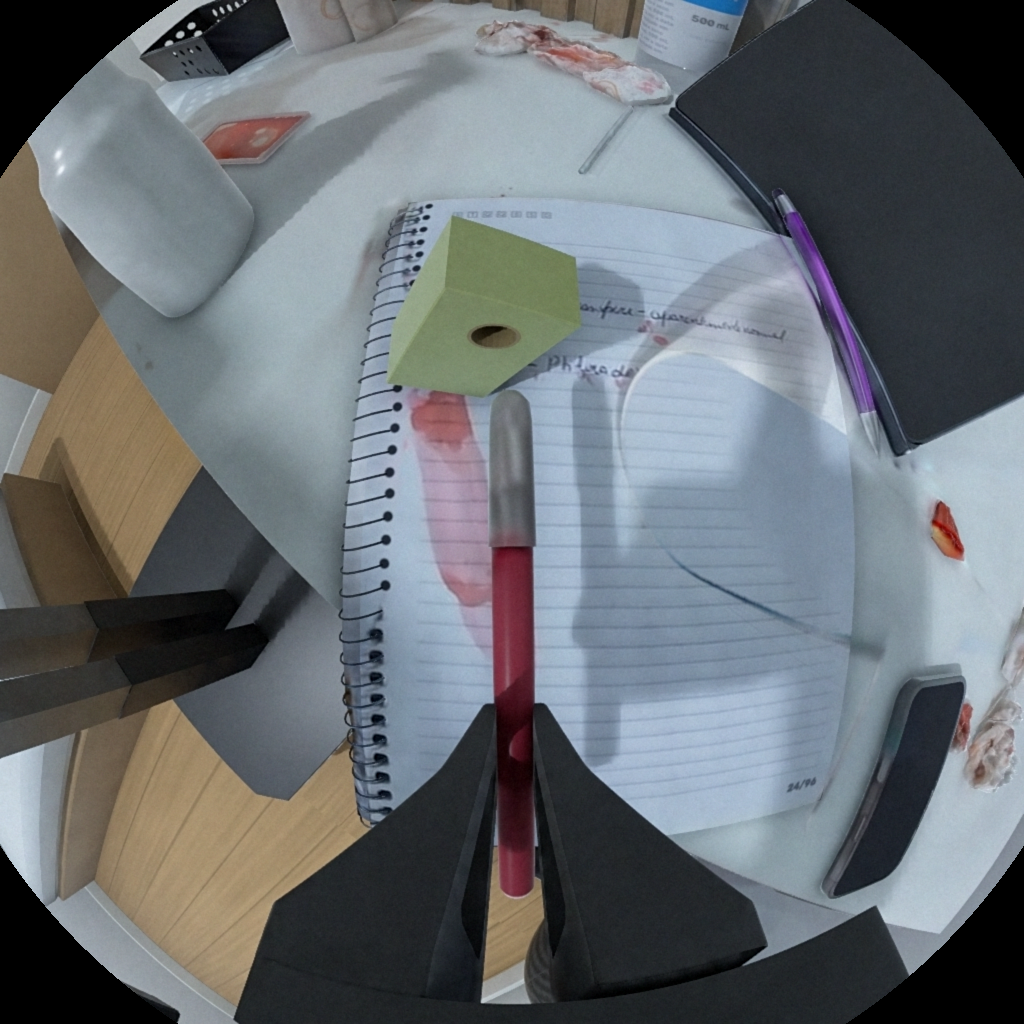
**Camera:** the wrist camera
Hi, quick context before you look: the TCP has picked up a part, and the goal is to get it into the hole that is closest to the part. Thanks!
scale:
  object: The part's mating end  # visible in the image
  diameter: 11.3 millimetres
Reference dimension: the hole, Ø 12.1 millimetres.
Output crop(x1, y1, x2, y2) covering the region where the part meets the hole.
crop(370, 280, 670, 580)
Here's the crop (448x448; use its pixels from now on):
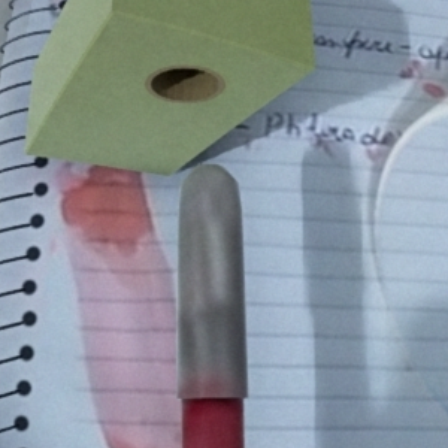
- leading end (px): (209, 167)
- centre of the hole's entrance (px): (185, 85)
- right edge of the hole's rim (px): (219, 85)
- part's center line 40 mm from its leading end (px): (212, 395)
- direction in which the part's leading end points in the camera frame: [-0.01, -0.99, 0.13]
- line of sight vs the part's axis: 66 degrees
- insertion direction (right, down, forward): [0.00, -1.00, 0.10]
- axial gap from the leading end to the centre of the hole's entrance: 13.9 mm
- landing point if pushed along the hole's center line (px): (209, 98)
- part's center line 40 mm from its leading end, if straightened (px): (209, 395)

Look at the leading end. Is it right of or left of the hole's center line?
right

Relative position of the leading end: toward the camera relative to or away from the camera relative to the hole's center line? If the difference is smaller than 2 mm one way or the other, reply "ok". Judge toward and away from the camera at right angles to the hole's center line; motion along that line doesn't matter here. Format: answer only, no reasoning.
away

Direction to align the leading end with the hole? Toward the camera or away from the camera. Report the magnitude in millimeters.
toward, 5.2 mm
